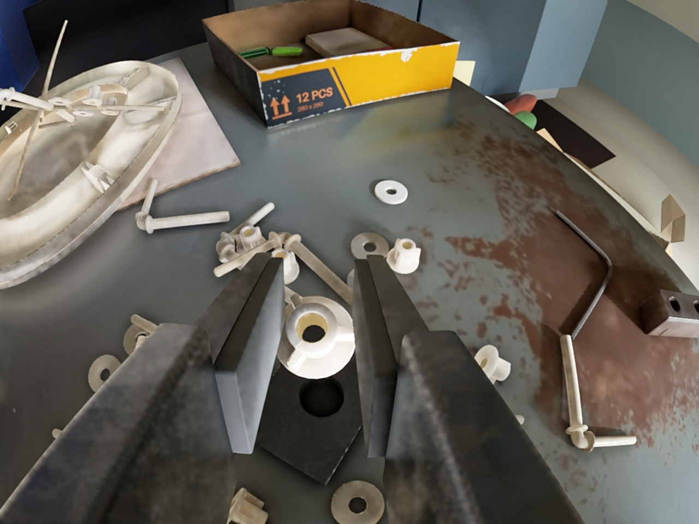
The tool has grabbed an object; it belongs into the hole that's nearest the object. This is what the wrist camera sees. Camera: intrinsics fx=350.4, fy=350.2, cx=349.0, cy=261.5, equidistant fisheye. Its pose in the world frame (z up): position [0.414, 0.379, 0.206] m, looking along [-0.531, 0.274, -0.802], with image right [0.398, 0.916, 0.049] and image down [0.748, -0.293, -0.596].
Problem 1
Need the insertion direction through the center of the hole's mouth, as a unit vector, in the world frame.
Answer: [0.00, 0.00, -1.00]
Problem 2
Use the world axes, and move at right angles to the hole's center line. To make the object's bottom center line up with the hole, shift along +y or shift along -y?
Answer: +y
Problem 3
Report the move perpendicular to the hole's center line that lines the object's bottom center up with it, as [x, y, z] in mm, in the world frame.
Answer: [-7.0, 2.7, 0.0]
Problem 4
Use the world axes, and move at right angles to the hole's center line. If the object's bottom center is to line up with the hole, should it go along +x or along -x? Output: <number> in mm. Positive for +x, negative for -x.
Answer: -7.0
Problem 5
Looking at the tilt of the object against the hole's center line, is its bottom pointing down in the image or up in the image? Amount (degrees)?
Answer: up, 17°
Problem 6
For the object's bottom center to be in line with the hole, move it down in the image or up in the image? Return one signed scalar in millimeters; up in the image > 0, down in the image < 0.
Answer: 7.6
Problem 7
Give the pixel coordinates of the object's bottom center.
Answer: (314, 337)
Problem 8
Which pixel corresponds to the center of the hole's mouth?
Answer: (321, 395)
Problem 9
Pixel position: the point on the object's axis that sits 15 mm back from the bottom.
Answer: (312, 329)
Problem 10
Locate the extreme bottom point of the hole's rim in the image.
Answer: (320, 417)
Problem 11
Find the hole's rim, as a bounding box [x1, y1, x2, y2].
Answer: [298, 374, 344, 417]
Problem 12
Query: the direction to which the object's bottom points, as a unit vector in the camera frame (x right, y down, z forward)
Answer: [-0.07, 0.34, 0.94]
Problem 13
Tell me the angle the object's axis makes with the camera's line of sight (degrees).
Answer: 8°
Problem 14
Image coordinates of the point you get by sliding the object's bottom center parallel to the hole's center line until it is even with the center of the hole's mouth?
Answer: (321, 408)
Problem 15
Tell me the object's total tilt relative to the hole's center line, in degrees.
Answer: 17°
